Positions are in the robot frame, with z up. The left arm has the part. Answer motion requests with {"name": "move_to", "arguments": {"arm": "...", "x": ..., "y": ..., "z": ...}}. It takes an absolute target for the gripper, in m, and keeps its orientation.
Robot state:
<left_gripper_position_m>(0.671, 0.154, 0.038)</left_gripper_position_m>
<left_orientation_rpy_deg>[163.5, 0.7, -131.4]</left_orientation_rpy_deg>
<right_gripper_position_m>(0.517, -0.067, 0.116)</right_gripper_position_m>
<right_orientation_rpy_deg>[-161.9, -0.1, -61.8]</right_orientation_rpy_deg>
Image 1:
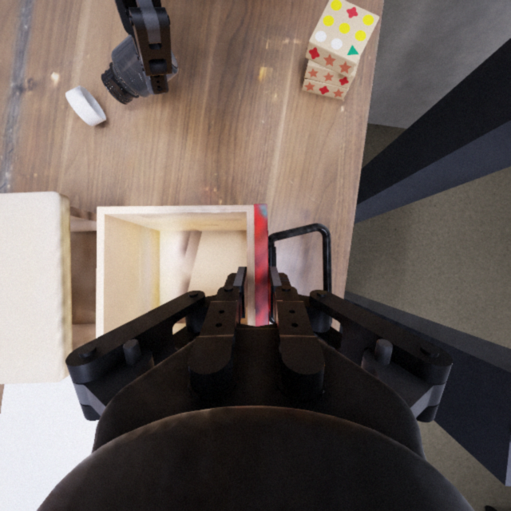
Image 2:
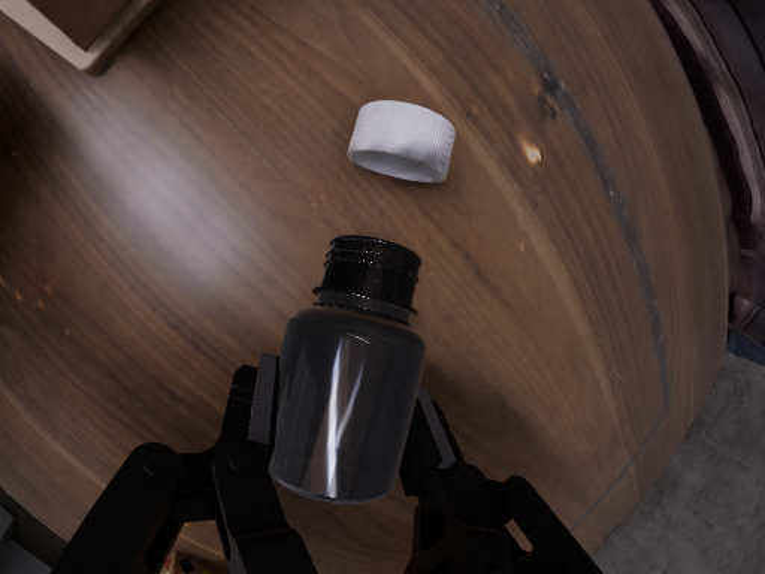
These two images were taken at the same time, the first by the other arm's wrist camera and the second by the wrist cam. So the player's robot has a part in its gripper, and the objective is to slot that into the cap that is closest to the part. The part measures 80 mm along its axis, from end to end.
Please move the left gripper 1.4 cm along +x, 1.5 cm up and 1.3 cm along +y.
{"name": "move_to", "arguments": {"arm": "left", "x": 0.685, "y": 0.167, "z": 0.053}}
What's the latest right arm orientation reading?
[-161.9, -0.1, -61.8]
